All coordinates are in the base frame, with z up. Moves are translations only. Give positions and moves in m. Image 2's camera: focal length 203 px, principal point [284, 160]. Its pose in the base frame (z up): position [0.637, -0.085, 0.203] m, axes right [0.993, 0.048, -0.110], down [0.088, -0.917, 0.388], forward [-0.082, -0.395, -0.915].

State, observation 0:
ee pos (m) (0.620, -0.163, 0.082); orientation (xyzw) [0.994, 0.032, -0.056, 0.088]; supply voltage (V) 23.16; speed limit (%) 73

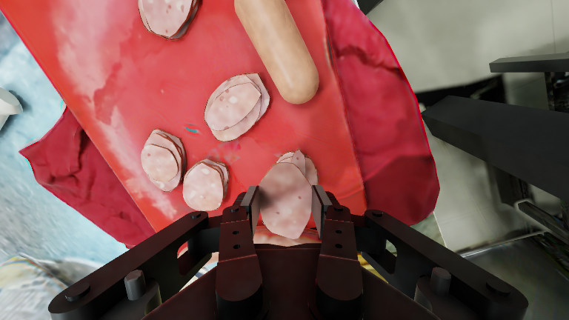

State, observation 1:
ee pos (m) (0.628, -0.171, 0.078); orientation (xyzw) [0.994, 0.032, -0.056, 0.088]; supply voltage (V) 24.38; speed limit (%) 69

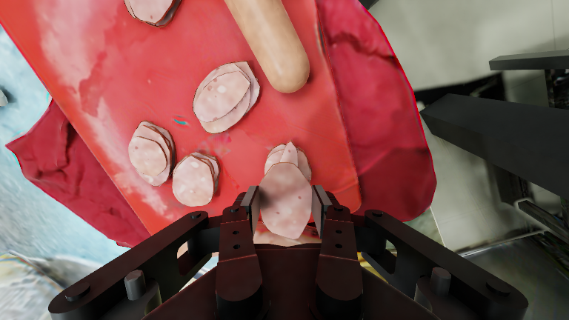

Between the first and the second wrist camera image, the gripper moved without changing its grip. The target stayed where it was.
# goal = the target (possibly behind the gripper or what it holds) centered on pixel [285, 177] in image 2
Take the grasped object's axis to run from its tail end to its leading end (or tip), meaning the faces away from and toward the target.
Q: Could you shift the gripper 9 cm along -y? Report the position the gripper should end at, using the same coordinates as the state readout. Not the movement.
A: (0.628, -0.261, 0.078)
